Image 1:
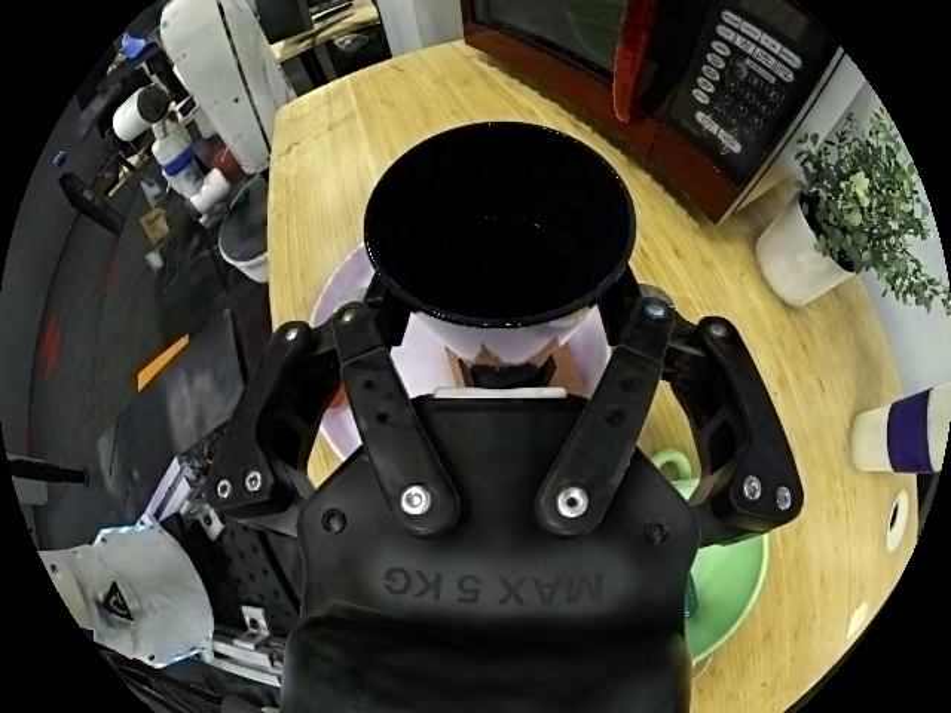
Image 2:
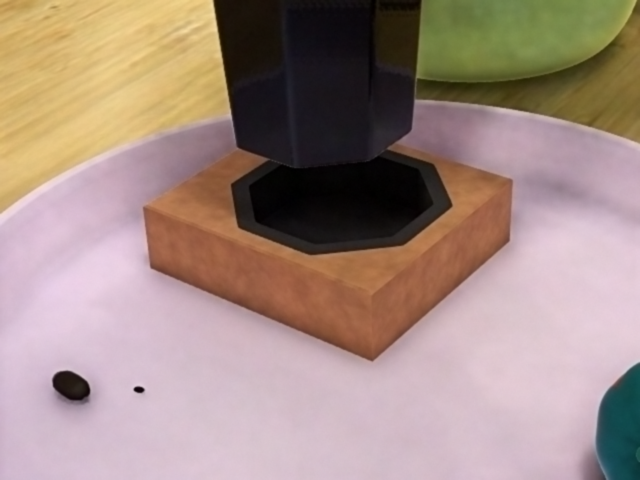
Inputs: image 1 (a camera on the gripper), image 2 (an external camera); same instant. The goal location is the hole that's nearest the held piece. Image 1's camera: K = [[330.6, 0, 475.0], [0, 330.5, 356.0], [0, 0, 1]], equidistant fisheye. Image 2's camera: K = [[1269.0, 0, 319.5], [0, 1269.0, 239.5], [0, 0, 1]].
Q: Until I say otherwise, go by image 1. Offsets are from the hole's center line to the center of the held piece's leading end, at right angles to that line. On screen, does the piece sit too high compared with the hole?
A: Yes
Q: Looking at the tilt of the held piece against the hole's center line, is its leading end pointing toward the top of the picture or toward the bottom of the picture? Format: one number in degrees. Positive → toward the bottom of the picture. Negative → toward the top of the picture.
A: 0
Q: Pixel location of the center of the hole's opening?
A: (507, 364)
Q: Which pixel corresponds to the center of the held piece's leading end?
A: (505, 343)
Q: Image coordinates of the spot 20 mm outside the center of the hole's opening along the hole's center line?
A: (506, 356)
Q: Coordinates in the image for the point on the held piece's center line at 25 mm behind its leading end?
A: (505, 329)
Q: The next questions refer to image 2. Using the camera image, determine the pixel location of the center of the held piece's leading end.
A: (320, 124)
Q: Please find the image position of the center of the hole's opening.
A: (339, 194)
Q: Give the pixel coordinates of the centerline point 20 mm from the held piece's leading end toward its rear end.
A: (317, 61)
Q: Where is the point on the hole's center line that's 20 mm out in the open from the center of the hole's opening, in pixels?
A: (338, 136)
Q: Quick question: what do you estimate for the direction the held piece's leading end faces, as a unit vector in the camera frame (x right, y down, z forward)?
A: [0.04, 0.84, 0.54]
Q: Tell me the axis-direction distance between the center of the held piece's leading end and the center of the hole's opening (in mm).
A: 26 mm
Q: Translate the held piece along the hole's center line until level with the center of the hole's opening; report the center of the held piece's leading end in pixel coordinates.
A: (323, 202)
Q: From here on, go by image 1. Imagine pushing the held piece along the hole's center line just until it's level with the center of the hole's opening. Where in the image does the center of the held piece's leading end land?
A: (505, 354)
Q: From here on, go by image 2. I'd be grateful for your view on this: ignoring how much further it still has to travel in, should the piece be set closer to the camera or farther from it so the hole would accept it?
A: farther
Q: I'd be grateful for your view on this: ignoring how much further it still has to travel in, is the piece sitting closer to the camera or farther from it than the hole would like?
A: closer
